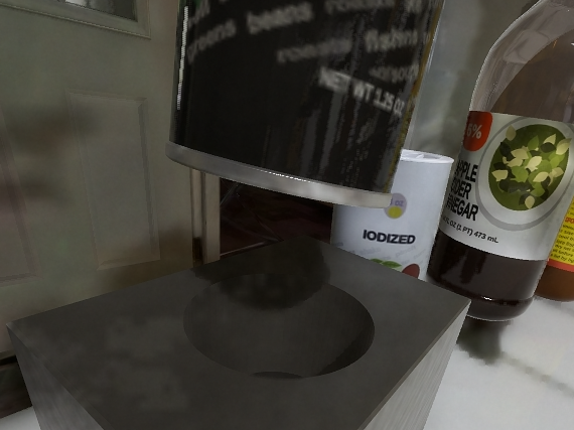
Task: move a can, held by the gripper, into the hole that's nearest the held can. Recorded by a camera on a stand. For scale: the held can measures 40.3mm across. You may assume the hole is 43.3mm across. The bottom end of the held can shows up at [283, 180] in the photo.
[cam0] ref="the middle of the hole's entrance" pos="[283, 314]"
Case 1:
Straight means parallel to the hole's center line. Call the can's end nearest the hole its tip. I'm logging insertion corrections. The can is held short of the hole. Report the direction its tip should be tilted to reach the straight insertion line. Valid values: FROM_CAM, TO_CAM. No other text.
FROM_CAM
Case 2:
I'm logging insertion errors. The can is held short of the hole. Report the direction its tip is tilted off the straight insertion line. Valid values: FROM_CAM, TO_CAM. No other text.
TO_CAM
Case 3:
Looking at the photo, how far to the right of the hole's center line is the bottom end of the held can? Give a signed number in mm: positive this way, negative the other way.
-2.3
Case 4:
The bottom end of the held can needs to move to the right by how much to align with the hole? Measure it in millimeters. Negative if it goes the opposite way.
2.3
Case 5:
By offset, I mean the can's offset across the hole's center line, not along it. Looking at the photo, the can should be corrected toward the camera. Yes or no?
No
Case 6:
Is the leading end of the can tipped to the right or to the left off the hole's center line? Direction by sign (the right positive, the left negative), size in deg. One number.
-6
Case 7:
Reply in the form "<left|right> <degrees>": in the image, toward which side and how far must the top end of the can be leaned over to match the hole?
left 6
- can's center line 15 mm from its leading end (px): [299, 92]
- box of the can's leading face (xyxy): [165, 154, 388, 209]
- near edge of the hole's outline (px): [279, 378]
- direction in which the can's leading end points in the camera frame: [-0.23, 0.91, 0.34]
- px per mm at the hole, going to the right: 4.3
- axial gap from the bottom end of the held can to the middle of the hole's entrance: 30.9 mm
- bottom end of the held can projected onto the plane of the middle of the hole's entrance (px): [272, 319]
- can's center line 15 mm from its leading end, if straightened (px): [291, 89]
